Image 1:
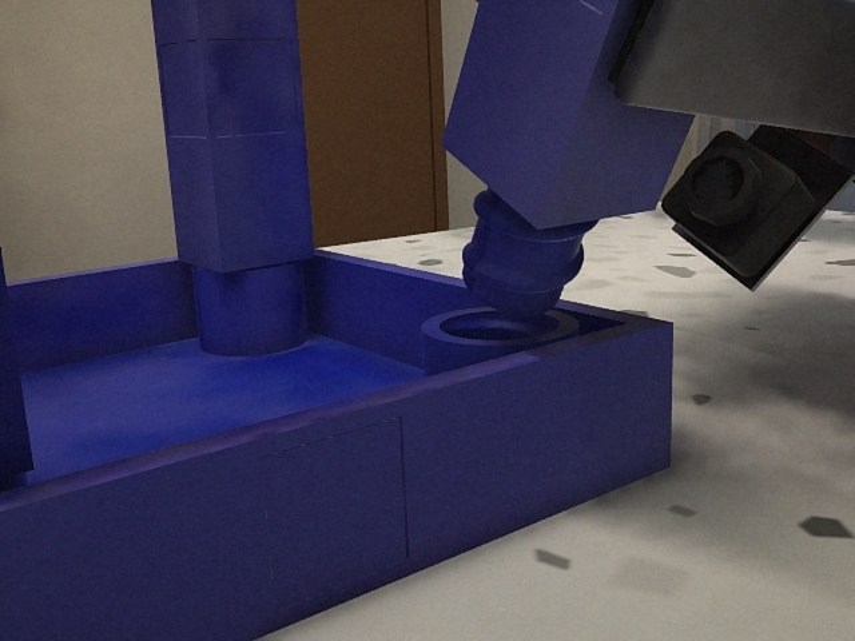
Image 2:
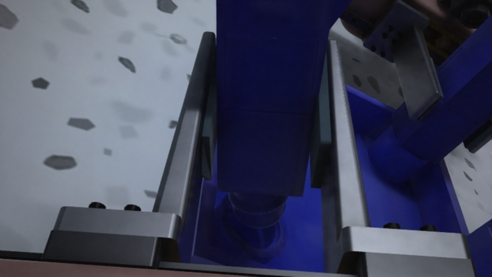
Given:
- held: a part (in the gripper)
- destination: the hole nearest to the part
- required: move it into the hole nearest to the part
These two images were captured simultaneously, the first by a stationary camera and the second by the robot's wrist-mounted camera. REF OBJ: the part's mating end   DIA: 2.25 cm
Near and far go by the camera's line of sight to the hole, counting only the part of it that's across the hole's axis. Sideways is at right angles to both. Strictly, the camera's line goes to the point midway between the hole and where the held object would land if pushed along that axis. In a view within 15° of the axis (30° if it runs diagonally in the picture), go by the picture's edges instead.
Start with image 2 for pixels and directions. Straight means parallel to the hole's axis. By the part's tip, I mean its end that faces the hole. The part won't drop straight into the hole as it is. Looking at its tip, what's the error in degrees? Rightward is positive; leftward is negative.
+23°

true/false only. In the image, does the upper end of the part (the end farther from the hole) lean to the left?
true

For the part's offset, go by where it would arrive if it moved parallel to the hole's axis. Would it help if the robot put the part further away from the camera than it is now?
Yes

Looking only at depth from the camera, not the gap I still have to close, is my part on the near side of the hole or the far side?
It's on the near side.

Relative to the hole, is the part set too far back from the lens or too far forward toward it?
Too far forward toward the lens, 1.9 mm.

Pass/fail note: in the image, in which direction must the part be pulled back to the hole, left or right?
Right
